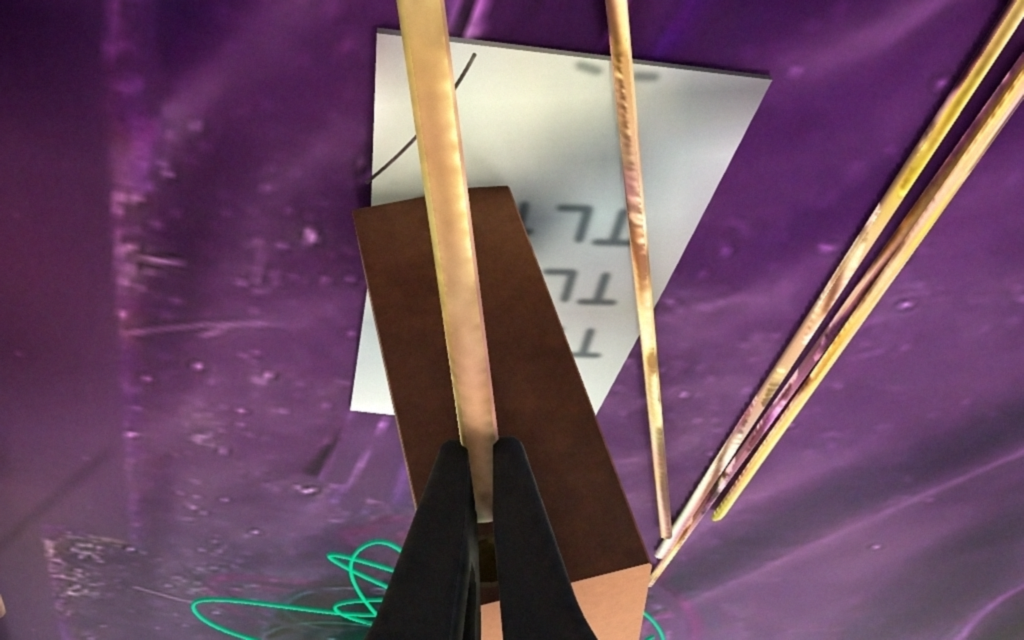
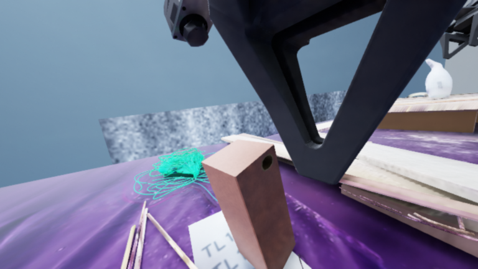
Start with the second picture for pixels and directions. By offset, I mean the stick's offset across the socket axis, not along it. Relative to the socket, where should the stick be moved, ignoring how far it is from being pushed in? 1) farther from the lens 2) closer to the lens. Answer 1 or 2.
1

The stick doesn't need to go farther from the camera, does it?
Yes, it does.

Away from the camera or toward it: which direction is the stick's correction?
Away from the camera.

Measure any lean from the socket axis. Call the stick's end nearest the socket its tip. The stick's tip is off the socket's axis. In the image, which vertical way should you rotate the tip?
Down

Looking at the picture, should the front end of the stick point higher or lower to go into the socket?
lower

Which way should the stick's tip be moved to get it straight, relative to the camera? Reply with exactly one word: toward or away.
away

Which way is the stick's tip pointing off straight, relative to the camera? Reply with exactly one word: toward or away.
toward

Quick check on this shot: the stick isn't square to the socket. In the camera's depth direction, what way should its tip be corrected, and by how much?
Away from the camera, 3°

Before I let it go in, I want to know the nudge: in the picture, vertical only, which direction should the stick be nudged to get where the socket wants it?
Down

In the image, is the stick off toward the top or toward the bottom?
Top

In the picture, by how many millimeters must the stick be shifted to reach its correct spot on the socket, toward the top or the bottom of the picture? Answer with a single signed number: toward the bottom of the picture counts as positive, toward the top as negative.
+1.7 mm
